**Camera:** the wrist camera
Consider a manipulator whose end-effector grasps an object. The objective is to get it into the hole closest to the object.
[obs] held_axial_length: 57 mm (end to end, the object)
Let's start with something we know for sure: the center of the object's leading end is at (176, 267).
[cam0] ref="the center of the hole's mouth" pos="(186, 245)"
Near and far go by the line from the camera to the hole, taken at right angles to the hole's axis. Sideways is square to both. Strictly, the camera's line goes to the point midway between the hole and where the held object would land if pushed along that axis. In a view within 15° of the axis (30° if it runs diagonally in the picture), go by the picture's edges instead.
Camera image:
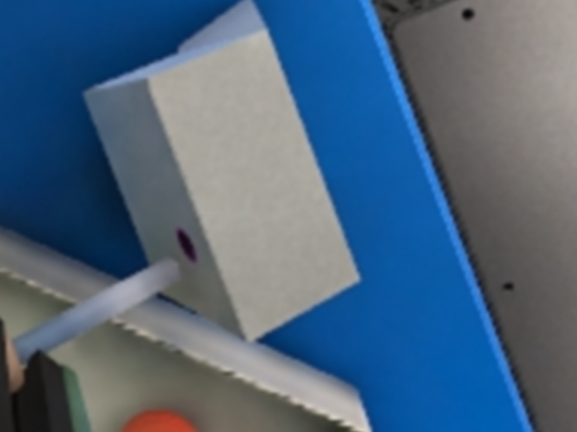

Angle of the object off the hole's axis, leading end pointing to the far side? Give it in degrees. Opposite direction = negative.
-1

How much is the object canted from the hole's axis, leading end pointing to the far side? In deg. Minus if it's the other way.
-1

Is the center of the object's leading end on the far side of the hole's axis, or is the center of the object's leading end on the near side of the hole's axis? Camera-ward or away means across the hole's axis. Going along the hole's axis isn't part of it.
Far side
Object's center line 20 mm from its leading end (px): (100, 306)
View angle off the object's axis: 75 deg
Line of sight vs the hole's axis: 73 deg
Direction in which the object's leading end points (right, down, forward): [0.88, -0.37, 0.31]
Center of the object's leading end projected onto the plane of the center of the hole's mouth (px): (182, 264)
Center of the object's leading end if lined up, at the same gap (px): (179, 248)
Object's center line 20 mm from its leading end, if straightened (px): (100, 306)
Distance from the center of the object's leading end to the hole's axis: 9.9 mm
